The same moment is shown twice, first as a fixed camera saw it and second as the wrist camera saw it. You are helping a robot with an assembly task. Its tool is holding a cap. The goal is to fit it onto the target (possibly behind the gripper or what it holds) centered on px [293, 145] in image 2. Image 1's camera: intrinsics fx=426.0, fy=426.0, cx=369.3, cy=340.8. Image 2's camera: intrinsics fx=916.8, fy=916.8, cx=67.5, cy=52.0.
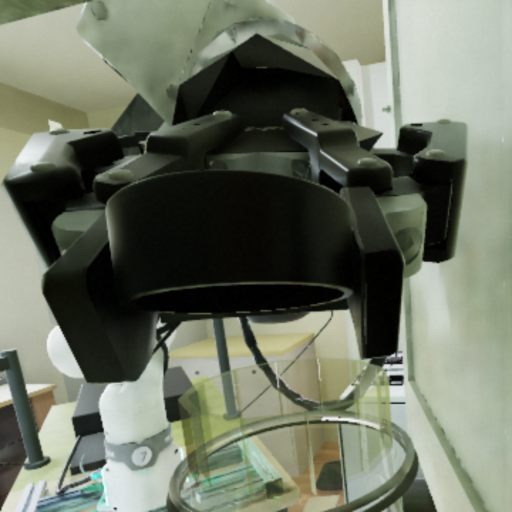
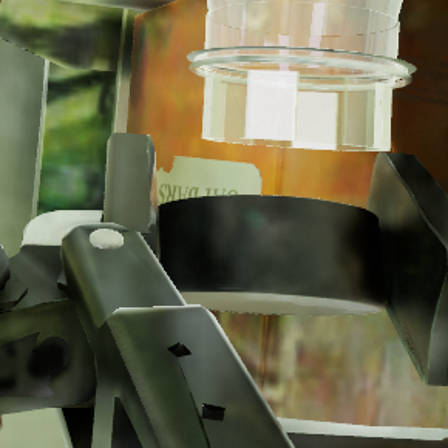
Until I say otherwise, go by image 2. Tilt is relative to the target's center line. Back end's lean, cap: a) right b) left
a
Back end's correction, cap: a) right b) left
b
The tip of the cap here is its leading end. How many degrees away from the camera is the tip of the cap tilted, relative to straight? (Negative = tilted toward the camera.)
11°
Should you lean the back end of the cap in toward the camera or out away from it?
away
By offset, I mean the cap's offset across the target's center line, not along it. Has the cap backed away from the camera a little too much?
No
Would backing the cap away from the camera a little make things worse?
No
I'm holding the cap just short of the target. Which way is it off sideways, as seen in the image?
Left.
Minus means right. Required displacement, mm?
-4.7 mm
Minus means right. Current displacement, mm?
4.7 mm
